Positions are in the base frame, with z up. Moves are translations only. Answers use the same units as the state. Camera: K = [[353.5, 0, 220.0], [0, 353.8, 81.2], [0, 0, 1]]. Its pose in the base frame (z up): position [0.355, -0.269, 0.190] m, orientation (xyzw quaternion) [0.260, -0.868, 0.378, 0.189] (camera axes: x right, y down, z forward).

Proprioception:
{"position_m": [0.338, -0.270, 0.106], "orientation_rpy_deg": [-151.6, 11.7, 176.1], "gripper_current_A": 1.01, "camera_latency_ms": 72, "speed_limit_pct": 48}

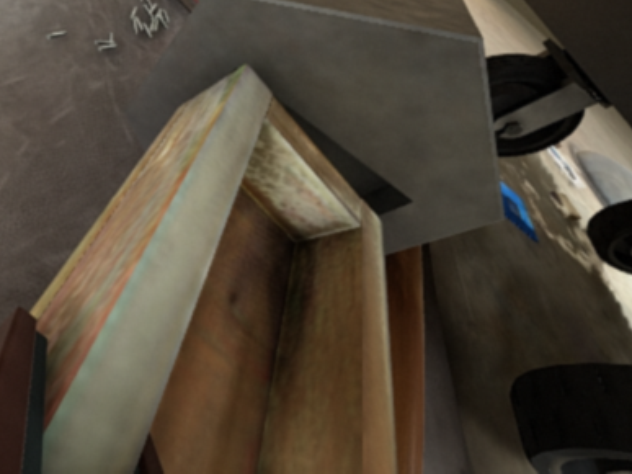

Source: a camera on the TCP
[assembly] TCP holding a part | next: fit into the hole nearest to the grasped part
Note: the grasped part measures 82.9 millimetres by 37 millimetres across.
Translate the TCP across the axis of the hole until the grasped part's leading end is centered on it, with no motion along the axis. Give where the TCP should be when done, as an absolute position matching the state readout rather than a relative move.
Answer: [0.332, -0.270, 0.105]
